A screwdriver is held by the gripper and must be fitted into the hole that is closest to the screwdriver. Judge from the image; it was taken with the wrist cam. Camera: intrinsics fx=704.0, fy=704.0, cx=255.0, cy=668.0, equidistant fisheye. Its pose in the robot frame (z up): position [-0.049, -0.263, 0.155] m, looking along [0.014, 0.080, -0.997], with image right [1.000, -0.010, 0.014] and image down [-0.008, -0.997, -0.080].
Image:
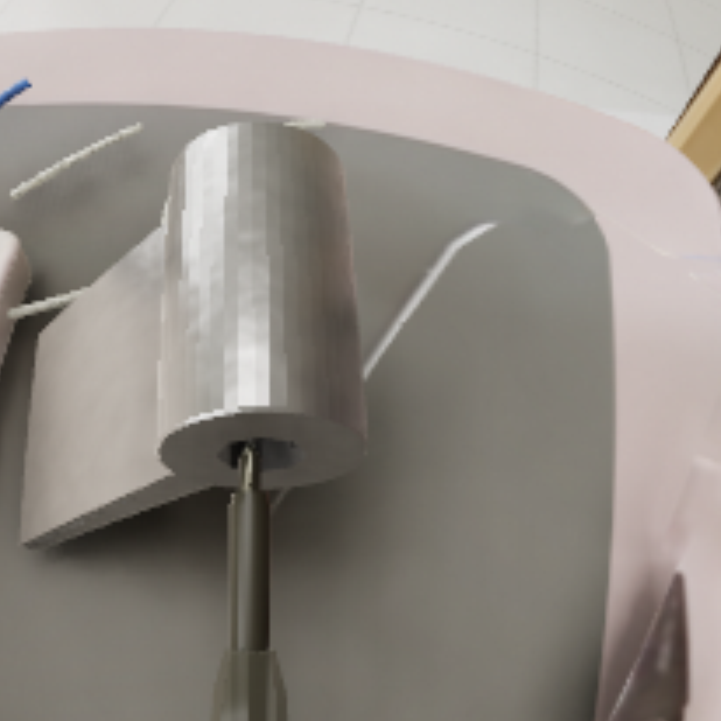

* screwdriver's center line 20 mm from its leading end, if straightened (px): (251, 575)

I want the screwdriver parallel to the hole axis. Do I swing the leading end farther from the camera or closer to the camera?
farther

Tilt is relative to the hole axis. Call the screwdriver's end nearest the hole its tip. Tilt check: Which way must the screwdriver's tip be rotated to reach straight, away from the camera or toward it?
The tip must be rotated 13° away from the camera.

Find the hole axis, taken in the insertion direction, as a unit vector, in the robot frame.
[0.00, 1.00, 0.00]
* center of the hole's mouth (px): (261, 455)

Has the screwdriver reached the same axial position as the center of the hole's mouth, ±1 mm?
yes

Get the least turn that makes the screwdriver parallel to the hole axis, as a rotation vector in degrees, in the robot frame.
[-13, 0, 1]

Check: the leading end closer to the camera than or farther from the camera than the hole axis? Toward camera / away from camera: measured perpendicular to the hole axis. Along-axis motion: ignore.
closer

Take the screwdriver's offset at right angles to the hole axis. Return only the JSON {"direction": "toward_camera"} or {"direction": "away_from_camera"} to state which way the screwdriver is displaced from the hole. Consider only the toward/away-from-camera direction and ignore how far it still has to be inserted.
{"direction": "toward_camera"}
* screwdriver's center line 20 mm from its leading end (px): (249, 578)
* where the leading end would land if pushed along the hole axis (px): (250, 434)
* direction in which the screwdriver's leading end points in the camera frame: [0.00, -0.99, -0.15]
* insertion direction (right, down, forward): [-0.01, -1.00, 0.08]
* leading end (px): (250, 437)

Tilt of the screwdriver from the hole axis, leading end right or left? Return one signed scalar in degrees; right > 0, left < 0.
1
